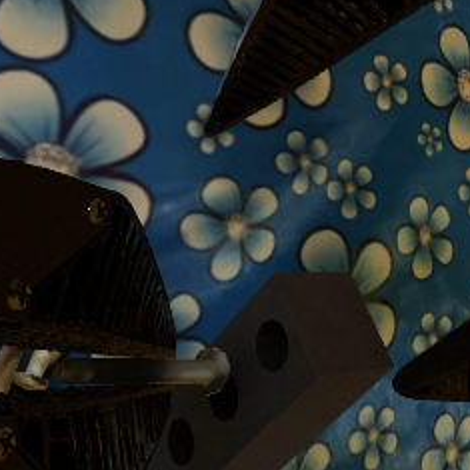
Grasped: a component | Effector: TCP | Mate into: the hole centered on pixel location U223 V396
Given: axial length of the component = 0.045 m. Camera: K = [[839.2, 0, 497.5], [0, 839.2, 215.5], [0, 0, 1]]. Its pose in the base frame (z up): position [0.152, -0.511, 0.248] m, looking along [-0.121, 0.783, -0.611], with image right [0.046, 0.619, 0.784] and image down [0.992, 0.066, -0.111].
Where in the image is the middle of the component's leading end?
(217, 370)
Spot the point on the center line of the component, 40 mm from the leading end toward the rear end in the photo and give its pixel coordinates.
(79, 371)
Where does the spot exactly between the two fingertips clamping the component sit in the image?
(155, 370)
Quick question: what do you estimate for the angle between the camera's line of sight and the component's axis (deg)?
43°
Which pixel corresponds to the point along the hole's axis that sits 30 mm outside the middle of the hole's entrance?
(111, 412)
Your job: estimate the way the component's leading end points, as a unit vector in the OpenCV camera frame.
[0.42, 0.16, 0.89]
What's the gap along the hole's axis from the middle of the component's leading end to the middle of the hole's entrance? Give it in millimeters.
6.6 mm
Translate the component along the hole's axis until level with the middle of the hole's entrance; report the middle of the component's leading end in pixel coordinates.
(240, 368)
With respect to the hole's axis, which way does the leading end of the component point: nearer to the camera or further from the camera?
Further
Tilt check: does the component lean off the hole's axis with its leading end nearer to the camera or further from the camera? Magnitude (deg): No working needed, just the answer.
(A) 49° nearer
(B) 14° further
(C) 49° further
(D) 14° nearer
B
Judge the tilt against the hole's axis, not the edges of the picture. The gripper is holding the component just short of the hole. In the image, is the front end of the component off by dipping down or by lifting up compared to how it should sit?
down
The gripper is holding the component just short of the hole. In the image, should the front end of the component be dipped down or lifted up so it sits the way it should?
up
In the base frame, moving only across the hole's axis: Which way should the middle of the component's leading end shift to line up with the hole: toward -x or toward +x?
+x
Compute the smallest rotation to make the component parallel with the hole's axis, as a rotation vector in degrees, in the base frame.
[14, 0, 6]
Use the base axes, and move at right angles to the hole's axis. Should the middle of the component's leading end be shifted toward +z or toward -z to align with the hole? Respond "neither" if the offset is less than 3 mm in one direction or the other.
-z
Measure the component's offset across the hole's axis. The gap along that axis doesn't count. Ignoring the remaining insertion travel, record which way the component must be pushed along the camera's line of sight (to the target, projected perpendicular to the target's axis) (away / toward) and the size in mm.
Away, 8.2 mm
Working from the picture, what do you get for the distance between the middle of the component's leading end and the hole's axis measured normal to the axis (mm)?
10.5 mm
